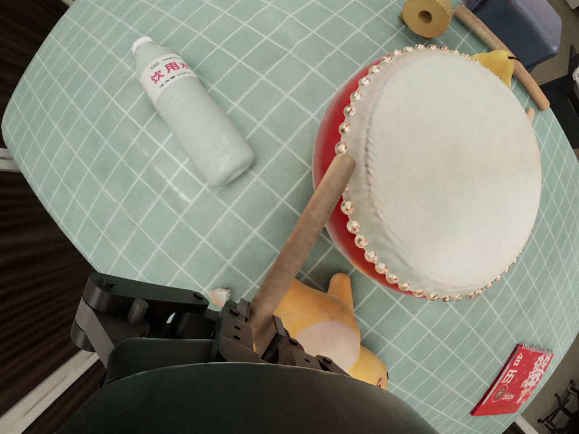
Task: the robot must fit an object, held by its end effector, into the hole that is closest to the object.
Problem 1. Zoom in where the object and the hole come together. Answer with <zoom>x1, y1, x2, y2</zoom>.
<zoom>250, 0, 530, 280</zoom>
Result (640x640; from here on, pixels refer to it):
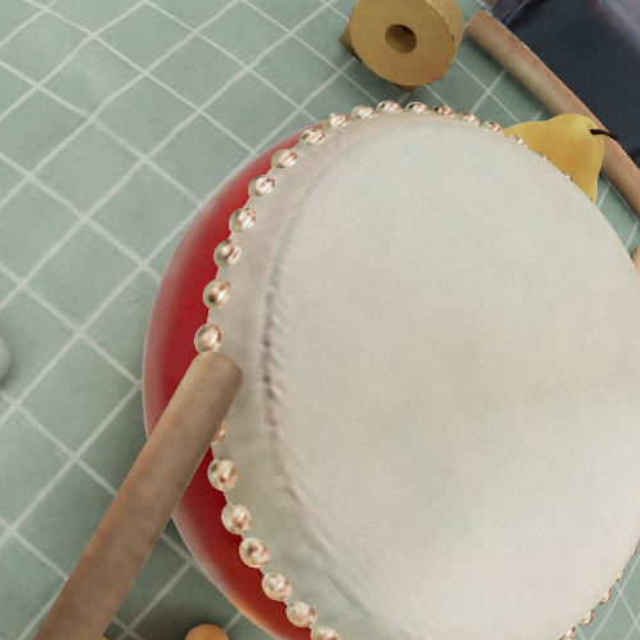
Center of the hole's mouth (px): (400, 38)
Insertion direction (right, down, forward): [0.54, -0.81, 0.23]
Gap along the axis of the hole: 243 mm
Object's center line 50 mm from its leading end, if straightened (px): (131, 507)
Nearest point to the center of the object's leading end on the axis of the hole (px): (198, 344)

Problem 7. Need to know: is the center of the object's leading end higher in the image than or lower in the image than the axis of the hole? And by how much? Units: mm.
Lower, 1 mm

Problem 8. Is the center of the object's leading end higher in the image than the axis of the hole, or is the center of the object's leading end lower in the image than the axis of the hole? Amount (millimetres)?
Lower, 1 mm

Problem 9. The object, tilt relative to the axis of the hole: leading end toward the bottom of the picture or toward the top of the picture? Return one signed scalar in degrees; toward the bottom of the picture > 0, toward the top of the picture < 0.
-9
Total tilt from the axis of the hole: 10 degrees
